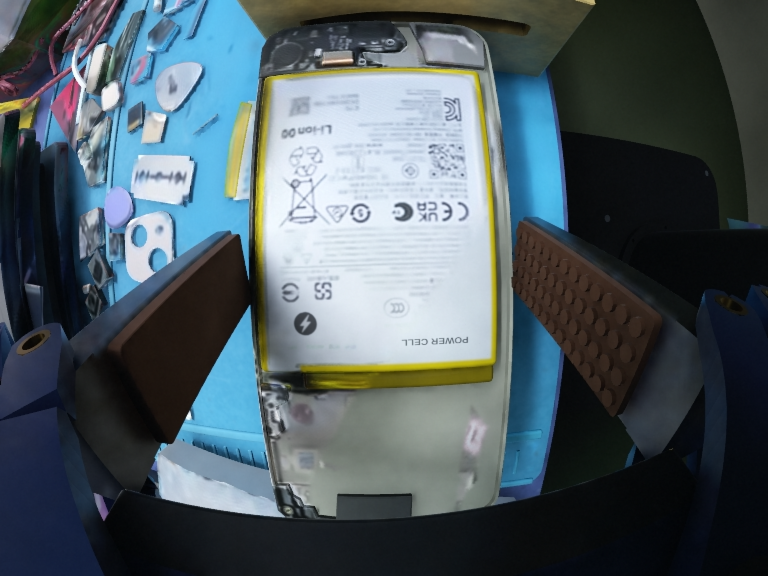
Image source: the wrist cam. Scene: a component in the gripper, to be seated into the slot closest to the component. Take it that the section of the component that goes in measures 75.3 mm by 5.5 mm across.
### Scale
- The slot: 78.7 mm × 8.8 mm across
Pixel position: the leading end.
(375, 23)
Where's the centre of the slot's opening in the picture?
(416, 19)
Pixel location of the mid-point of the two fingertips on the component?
(378, 245)
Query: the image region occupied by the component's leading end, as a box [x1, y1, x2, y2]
[279, 19, 469, 33]
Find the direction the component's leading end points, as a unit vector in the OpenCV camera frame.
[-0.02, -1.00, -0.04]
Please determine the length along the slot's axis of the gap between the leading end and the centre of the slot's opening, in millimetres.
1 mm
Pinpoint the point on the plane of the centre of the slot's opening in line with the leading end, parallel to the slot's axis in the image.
(375, 21)
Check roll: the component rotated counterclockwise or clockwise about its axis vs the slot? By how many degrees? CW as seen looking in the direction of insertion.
clockwise, 5 deg
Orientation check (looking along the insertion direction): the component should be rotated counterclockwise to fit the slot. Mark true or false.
True
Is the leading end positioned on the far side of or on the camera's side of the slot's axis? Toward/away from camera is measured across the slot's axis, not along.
far side
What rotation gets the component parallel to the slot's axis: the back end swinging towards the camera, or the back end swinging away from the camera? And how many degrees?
away, 4 deg
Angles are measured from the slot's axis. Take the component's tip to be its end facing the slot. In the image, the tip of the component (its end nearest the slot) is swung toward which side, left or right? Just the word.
left
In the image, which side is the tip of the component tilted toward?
Left
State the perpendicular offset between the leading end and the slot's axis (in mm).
14 mm
